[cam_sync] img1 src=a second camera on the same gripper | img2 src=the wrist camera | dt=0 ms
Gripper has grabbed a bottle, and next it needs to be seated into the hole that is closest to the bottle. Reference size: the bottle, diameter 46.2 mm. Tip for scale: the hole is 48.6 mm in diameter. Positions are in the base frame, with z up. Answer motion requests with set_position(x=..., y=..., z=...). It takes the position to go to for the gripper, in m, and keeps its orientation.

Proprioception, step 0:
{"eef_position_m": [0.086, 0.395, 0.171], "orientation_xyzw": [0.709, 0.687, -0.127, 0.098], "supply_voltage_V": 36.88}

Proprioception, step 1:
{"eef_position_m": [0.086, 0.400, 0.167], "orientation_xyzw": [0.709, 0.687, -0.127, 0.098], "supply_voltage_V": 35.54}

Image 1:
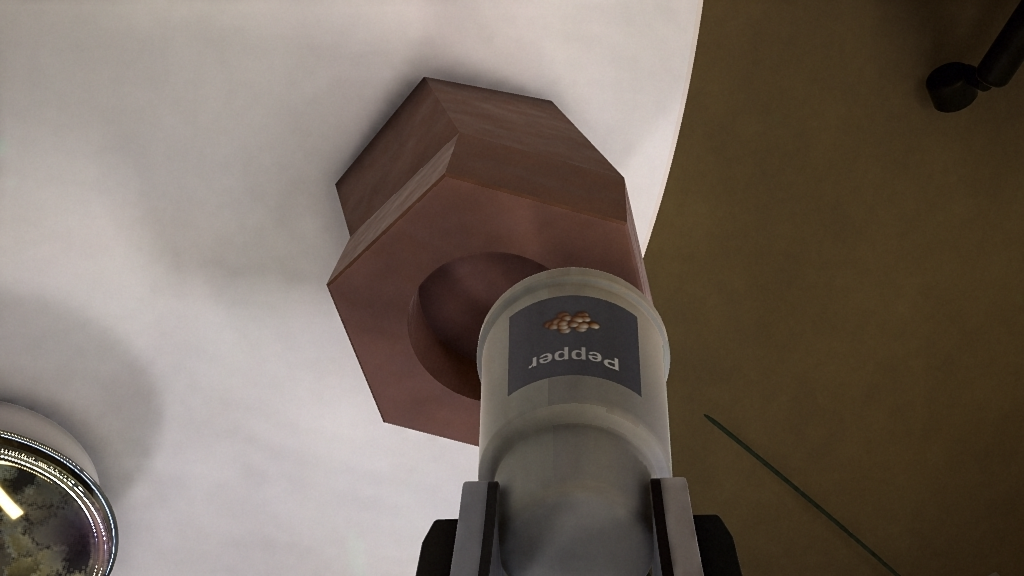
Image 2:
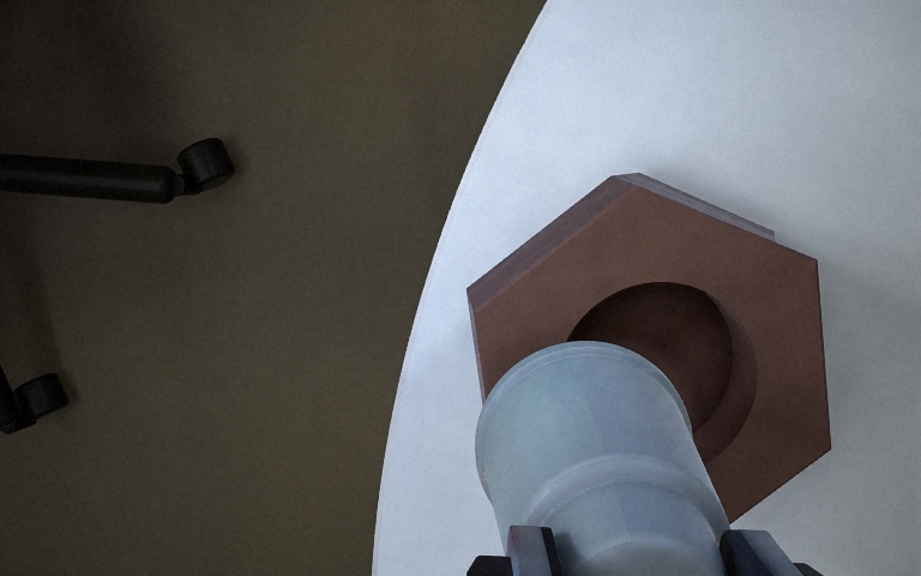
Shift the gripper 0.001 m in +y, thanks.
set_position(x=0.086, y=0.401, z=0.167)
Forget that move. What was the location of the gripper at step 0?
[0.086, 0.395, 0.171]
